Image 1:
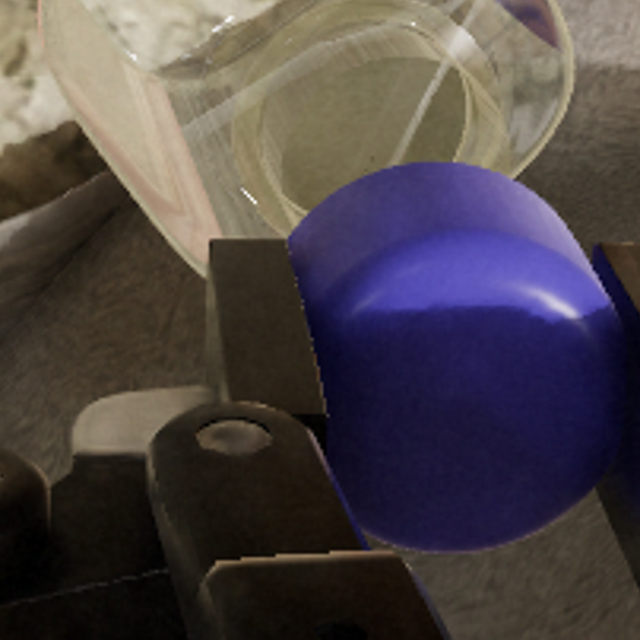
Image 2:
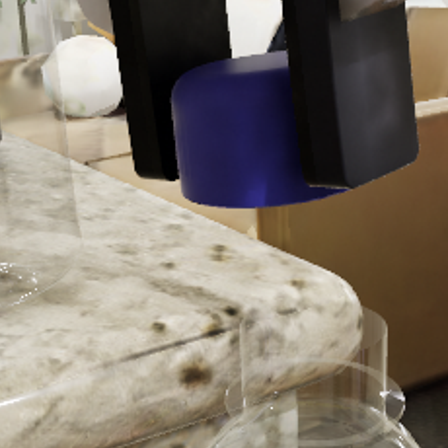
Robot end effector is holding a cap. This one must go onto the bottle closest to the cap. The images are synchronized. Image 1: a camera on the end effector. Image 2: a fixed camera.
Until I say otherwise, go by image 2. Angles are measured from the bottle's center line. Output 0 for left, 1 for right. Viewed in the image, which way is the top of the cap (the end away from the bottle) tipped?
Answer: 0
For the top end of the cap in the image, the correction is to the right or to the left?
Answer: right
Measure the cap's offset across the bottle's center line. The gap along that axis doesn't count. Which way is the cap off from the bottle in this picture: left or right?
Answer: left
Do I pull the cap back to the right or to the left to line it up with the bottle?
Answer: right
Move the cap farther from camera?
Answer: Yes
